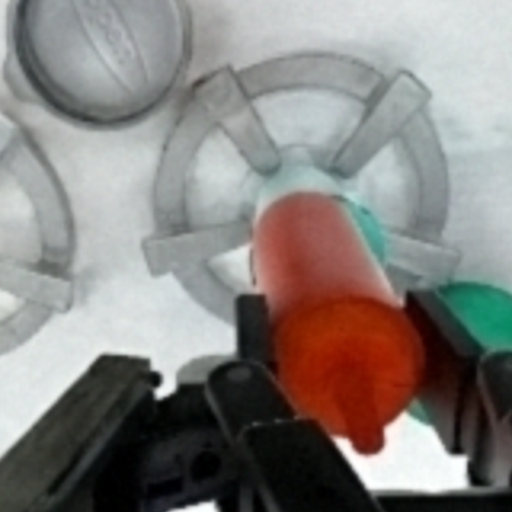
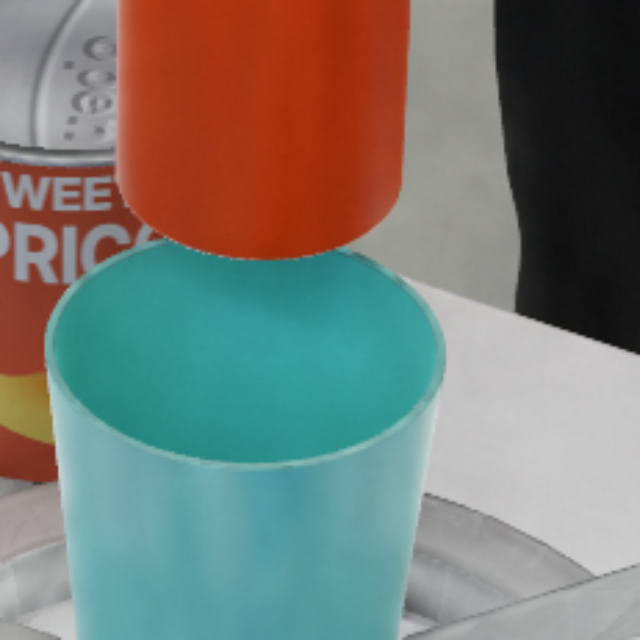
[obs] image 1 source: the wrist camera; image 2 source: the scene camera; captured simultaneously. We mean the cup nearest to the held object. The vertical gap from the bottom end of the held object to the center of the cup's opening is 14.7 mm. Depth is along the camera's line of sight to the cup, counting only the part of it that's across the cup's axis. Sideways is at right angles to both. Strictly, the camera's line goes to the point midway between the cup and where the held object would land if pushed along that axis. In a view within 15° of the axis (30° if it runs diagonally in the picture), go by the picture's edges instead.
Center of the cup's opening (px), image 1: (317, 260)
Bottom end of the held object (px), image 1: (304, 241)
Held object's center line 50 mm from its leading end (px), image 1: (324, 303)
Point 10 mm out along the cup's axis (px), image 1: (321, 270)
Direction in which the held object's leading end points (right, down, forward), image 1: [0.03, -0.37, 0.93]
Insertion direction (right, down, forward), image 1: [0.03, -0.36, 0.93]
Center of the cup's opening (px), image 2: (246, 344)
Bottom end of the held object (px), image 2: (259, 179)
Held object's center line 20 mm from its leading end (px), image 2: (263, 41)
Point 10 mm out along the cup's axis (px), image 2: (248, 277)
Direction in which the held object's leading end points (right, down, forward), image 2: [-0.08, 0.77, 0.64]
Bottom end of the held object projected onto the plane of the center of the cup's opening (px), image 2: (255, 277)
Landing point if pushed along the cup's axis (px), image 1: (300, 227)
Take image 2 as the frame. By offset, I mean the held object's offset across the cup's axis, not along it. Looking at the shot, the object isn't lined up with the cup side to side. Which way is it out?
Right
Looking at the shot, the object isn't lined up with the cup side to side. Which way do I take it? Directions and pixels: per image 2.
Left
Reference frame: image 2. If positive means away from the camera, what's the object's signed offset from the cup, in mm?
+13.9 mm
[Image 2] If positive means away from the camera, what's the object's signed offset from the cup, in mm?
+13.9 mm
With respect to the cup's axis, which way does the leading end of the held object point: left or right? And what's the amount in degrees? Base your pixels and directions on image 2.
0 degrees
